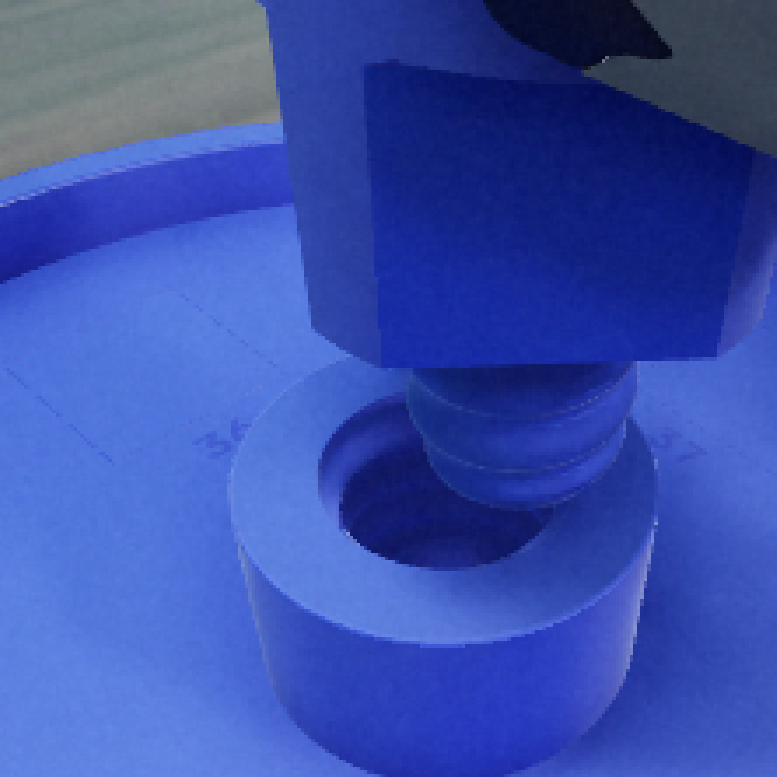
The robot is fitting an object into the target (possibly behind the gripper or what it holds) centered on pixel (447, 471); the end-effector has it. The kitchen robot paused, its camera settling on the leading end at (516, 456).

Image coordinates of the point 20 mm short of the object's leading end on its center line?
(521, 293)
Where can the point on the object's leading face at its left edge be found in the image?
(428, 454)
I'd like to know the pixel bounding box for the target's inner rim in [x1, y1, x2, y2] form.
[316, 389, 572, 569]
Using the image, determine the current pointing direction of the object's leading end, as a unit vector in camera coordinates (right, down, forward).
[-0.09, 0.69, 0.72]
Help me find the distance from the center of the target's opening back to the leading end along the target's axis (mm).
1.7
